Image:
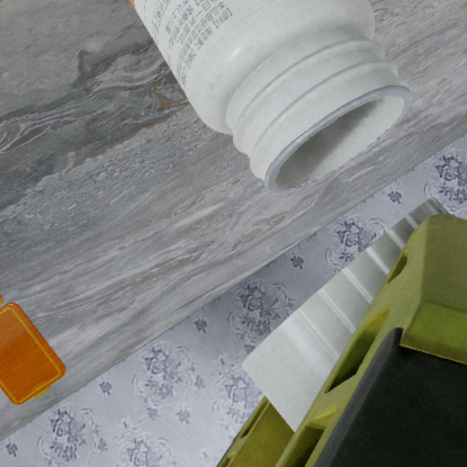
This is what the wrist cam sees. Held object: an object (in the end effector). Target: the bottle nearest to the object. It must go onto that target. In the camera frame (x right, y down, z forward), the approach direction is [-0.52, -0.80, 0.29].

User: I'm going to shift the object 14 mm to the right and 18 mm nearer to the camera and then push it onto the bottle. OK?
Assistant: No. That move goes the wrong way. Swing the object's rear end 8° to the left and 4° nearer to the camera, pivoting on its leading end. Shift the object 14 mm to the right and 18 mm further from the camera. Then push it straight on.
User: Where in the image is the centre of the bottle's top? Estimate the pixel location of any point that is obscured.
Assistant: [340, 144]
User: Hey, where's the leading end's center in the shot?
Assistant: [339, 280]
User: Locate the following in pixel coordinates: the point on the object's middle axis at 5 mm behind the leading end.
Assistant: [359, 303]
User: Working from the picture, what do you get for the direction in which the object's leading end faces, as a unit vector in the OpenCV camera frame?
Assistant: [-0.64, -0.73, 0.22]
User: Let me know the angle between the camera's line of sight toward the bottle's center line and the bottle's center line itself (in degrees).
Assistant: 74
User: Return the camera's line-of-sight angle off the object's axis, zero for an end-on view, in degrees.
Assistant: 88
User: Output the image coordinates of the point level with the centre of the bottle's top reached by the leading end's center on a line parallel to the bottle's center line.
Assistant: [264, 160]
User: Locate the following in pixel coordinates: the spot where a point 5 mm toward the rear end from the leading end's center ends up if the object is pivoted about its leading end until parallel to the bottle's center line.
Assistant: [356, 306]
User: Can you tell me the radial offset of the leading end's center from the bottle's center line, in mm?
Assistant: 23
